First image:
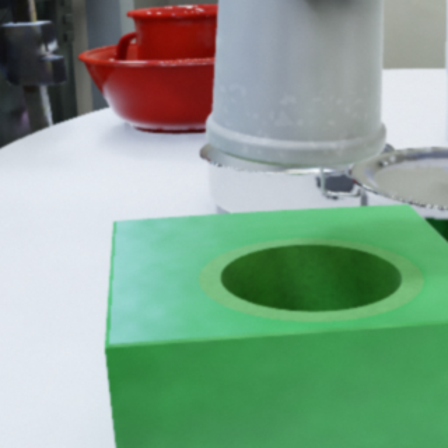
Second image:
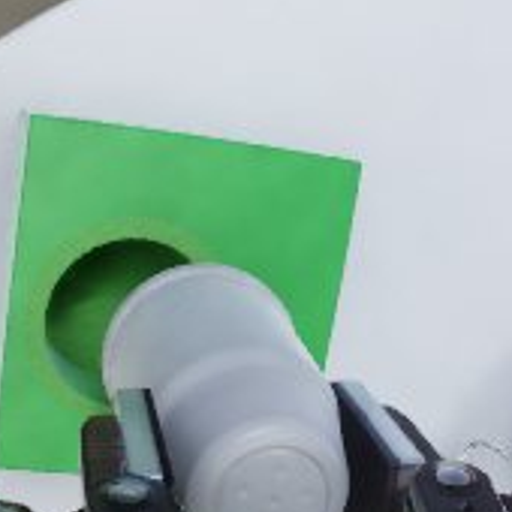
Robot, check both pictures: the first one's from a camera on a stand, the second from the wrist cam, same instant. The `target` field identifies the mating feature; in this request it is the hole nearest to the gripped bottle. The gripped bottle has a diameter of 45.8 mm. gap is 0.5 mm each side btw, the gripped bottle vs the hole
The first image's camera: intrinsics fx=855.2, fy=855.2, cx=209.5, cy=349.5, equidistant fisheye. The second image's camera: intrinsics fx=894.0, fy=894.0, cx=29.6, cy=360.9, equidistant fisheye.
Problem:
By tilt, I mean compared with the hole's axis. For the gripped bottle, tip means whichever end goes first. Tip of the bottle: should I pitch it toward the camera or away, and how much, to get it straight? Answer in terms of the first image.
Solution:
Toward, 4°

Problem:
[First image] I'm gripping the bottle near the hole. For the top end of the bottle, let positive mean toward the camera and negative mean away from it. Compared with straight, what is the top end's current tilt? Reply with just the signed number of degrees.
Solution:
4

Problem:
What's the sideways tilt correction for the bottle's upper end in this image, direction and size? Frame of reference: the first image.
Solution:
Left, 3°

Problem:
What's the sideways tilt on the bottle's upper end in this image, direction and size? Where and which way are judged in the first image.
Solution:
Right, 3°

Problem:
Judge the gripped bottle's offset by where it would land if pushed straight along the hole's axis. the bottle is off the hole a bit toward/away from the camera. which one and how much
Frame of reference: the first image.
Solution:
away, 9.2 mm

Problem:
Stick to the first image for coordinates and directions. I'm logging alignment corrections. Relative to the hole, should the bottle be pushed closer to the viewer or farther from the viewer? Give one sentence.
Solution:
It should be pushed closer to the viewer.

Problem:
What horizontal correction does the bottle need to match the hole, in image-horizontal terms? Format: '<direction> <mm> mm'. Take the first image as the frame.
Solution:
right 3.9 mm

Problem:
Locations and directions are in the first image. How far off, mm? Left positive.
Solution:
3.9 mm

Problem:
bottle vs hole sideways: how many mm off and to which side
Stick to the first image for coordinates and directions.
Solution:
3.9 mm, left
